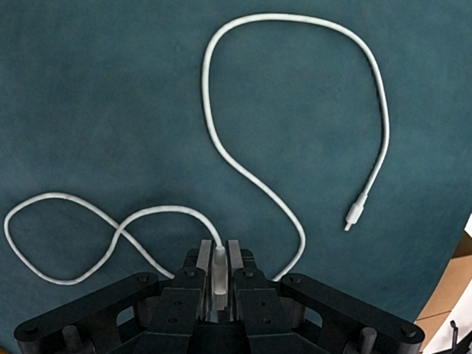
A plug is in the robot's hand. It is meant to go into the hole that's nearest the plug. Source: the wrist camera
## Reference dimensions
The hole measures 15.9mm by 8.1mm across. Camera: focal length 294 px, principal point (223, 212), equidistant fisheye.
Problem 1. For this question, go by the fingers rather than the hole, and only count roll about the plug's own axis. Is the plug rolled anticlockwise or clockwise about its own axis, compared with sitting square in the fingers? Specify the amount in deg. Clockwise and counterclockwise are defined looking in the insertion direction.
anticlockwise, 2°
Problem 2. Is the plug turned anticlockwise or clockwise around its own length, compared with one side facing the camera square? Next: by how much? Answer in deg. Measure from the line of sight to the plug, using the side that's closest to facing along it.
anticlockwise, 2°
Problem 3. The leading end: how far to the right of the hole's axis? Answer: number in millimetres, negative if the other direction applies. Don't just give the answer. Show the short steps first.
Leading end at (219, 302), hole at (224, 317)
Gap along the axis ≈ 14.3 mm
Pushed straight in, it lands at (220, 317)
Its miss has a component of 4.2 px to the left
Scale that way ≈ 1.7 px/mm
Offset = 4.2 / 1.7 = 2.5 mm
So: -2.5
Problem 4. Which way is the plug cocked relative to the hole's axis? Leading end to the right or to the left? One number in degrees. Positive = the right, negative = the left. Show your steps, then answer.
Leading end at (219, 302)
30 mm back along its center line: (220, 259)
If it were straight, that would be at (219, 262)
The difference has a component of 1.0 px to the right
At about 2.04 px/mm, that's 1.0 / 2.04 = 0.5 mm
Its tail end leans asin(0.5 / 30) = 1° that way, so its leading end points to the left
So: -1
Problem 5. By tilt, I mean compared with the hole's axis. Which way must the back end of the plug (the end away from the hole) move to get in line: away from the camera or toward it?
Toward it
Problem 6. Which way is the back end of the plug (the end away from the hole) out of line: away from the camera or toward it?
Away from the camera
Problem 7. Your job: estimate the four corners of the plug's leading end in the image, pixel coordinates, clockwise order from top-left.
(215, 295), (223, 294), (224, 309), (215, 310)
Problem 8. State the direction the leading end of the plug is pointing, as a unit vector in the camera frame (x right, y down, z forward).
[-0.01, 0.89, 0.46]
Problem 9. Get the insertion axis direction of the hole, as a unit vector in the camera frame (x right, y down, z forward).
[0.00, 0.84, 0.54]
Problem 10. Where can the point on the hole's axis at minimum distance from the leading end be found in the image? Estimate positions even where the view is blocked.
(224, 302)
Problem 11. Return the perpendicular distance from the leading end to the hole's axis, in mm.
2.5 mm
